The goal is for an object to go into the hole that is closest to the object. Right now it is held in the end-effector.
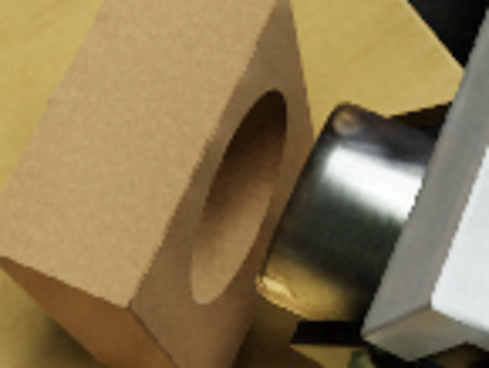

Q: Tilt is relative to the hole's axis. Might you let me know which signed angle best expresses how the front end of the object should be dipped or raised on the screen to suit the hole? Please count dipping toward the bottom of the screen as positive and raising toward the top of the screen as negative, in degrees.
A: +5°
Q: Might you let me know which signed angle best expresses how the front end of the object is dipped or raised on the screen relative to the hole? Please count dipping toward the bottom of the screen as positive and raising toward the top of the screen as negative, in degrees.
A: -5°
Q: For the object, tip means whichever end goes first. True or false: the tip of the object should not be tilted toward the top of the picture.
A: True
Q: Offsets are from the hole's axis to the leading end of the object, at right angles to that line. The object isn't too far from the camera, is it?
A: Yes, it is.
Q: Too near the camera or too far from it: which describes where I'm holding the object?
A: Too far from it.
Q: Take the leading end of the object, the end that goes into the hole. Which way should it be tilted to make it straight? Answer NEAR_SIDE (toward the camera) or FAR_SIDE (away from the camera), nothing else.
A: FAR_SIDE
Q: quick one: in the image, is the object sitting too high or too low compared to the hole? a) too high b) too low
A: a
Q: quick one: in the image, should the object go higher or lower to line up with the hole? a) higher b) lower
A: b
